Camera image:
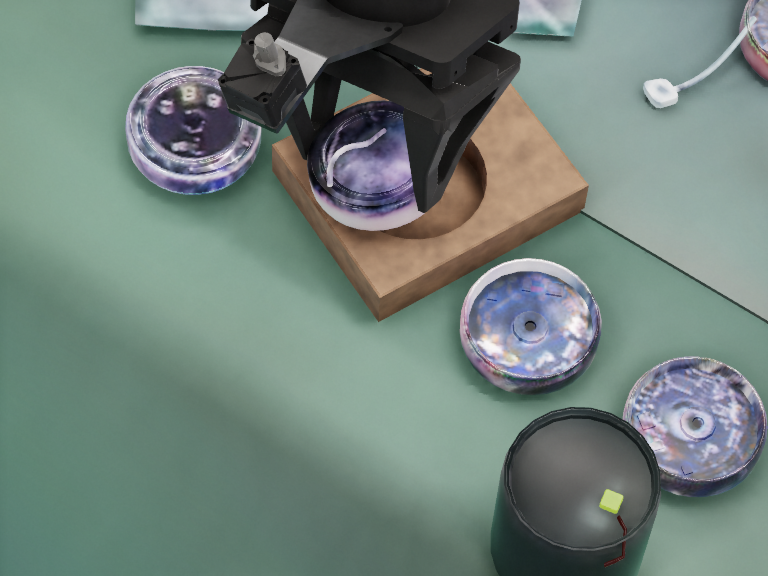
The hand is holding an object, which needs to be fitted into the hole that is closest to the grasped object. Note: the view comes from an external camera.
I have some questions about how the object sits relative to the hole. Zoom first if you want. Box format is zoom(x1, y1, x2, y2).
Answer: zoom(140, 20, 560, 440)
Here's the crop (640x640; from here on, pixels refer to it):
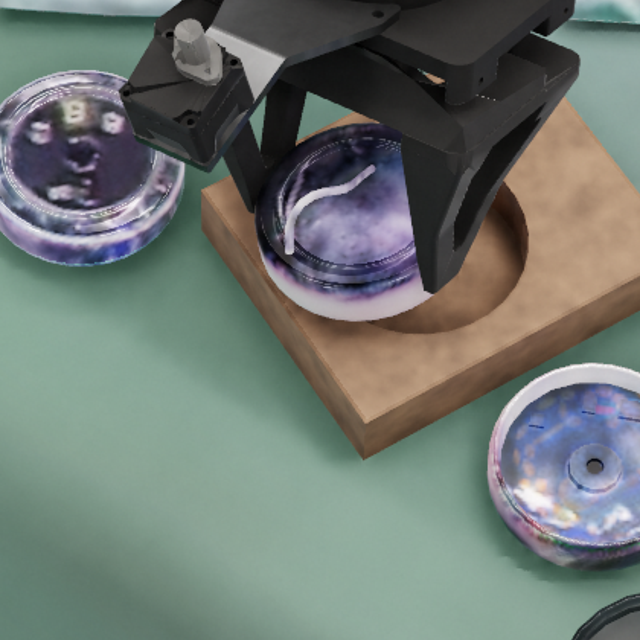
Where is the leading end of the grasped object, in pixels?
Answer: (366, 237)
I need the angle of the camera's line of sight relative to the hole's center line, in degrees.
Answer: 31
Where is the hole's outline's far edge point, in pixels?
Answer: (424, 145)
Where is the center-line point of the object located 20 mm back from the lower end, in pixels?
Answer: (357, 198)
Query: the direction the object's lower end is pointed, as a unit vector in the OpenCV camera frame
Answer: [0.13, 0.55, 0.82]
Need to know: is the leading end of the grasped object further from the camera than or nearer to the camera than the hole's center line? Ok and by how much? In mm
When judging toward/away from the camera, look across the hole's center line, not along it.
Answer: 5.9 mm nearer
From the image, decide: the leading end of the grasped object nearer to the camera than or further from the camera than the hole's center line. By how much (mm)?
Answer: 5.9 mm nearer
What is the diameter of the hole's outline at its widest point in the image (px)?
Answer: 220
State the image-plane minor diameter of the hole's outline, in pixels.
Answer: 188
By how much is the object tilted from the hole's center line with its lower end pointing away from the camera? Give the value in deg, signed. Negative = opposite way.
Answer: -5
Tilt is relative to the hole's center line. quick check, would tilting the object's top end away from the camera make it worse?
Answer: yes
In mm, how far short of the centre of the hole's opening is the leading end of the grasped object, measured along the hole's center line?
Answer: 8.4 mm
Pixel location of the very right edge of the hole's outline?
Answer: (528, 245)
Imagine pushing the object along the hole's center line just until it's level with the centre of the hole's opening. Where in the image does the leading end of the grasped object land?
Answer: (365, 251)
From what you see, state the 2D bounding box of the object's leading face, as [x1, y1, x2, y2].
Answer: [264, 156, 468, 321]
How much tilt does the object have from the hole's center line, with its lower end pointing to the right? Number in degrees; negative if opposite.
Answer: 10
